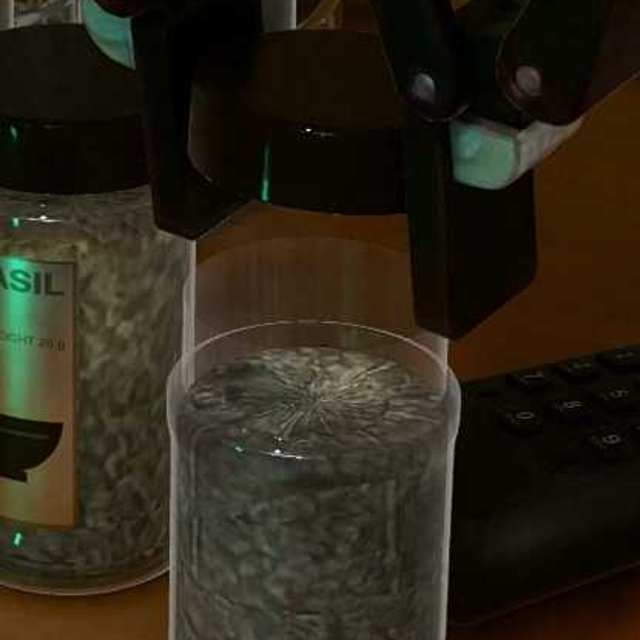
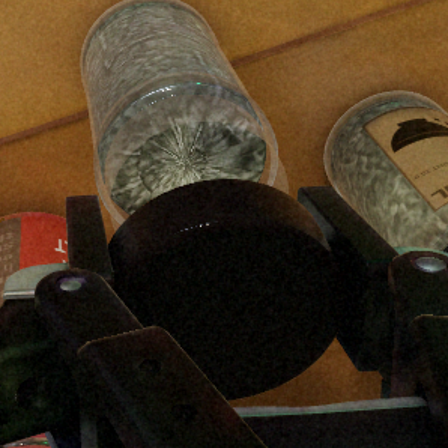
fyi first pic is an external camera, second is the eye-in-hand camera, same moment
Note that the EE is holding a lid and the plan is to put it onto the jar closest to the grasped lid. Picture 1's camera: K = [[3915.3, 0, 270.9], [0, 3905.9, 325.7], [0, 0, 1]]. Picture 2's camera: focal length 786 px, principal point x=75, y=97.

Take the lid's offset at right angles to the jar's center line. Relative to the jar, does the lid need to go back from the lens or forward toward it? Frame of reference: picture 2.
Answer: Forward toward the lens, 2 mm.
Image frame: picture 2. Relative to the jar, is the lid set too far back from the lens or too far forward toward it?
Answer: Too far back from the lens, 2 mm.
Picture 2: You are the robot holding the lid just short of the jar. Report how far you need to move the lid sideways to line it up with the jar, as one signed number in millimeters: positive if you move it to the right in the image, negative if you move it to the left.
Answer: +2 mm
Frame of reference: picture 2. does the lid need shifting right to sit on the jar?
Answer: yes
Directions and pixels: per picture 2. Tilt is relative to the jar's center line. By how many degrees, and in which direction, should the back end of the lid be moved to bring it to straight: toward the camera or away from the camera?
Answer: 4°, toward the camera
